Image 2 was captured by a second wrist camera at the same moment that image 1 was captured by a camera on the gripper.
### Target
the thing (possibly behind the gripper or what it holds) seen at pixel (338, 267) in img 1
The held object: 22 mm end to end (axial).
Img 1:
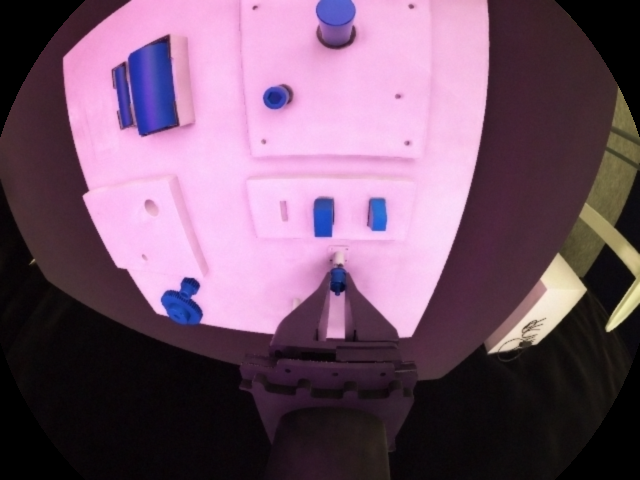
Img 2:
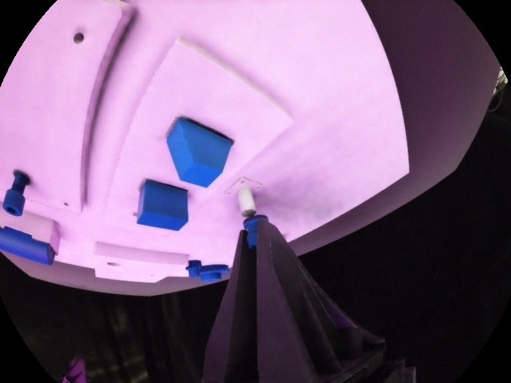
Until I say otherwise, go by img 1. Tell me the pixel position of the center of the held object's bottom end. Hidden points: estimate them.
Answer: (338, 273)

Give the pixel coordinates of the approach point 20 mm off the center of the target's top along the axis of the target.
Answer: (338, 285)

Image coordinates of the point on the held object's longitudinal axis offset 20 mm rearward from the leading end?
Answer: (337, 292)

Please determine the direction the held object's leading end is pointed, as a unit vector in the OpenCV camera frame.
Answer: [0.08, -0.59, 0.80]

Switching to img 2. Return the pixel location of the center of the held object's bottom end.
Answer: (255, 220)

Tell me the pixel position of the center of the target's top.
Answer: (249, 213)

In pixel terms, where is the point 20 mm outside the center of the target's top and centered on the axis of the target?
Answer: (257, 248)

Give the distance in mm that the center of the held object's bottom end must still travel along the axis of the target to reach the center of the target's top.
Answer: 3.1 mm

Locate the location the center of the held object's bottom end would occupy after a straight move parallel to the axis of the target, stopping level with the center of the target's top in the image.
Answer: (254, 215)

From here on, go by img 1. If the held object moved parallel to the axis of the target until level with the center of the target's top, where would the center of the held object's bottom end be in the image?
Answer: (338, 270)

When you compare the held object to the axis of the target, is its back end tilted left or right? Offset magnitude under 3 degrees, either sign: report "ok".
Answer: ok

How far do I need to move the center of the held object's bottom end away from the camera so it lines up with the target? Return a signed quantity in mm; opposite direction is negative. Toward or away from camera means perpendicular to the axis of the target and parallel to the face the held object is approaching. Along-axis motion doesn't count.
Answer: -4.0

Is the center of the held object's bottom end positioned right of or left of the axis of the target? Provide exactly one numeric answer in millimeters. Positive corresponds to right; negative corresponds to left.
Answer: -0.1
